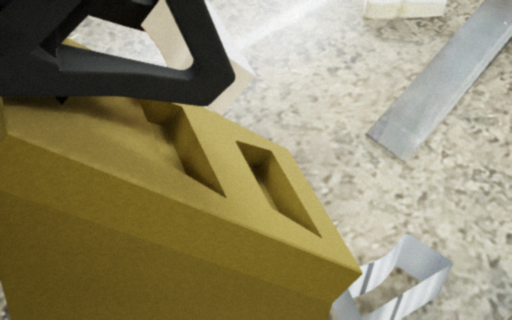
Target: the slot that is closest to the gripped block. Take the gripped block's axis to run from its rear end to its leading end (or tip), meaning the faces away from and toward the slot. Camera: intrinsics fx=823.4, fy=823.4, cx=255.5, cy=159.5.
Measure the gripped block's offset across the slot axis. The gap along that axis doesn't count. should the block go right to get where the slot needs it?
yes
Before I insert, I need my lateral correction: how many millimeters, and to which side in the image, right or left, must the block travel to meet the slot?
16.0 mm, right
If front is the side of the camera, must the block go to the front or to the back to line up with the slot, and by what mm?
To the front, 4.4 mm.
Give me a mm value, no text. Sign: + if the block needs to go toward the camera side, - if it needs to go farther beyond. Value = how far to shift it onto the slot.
4.4
